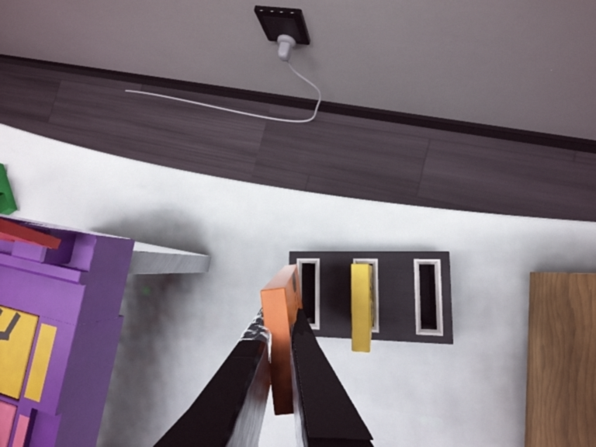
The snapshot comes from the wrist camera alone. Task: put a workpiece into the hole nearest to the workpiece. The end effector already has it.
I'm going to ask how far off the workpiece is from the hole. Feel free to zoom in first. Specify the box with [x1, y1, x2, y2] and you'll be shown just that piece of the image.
[150, 170, 370, 390]
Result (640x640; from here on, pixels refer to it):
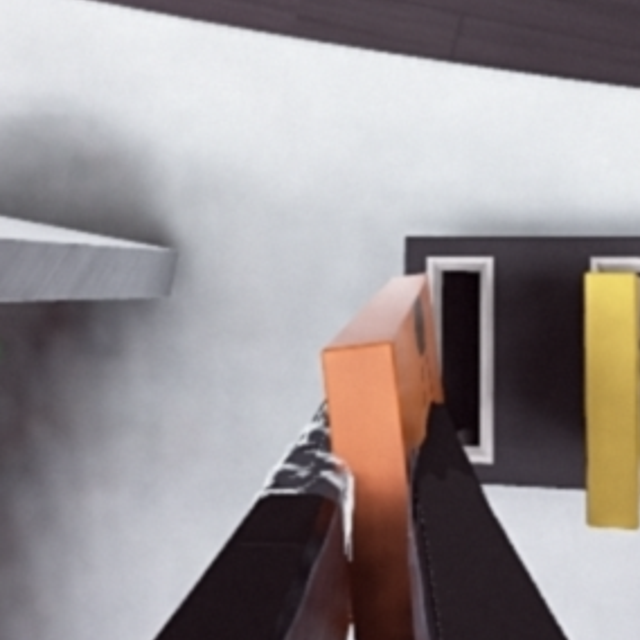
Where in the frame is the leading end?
x=420, y=367
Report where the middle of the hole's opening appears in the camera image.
x=459, y=357
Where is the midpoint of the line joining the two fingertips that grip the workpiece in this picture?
x=390, y=445
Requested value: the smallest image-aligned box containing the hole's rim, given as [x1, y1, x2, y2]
[432, 265, 485, 453]
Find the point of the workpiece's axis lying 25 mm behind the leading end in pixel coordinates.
x=413, y=392
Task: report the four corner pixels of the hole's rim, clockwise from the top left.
x=435, y=265, x=485, y=265, x=483, y=453, x=432, y=450
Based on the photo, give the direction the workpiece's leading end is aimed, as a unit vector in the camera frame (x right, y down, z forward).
[0.03, 0.05, 1.00]
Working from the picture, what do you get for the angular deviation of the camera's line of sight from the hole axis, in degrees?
12°
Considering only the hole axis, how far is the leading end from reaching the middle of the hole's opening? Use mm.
Hard to tell when looking along the axis: probably 10 to 33 mm. A side view would settle it.
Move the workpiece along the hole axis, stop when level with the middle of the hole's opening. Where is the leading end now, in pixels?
x=446, y=358
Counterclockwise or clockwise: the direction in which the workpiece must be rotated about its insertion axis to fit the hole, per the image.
clockwise
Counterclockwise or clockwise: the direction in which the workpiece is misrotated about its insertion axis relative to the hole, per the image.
counterclockwise
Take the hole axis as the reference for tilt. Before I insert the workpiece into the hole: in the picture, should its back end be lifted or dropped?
Lifted
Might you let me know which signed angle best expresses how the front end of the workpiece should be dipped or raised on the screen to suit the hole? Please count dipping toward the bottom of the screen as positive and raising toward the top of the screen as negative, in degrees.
+5°
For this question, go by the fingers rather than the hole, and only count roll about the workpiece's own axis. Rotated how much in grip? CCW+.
+8°
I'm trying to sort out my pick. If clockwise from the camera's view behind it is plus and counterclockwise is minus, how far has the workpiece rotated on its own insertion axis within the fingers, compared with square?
-8°
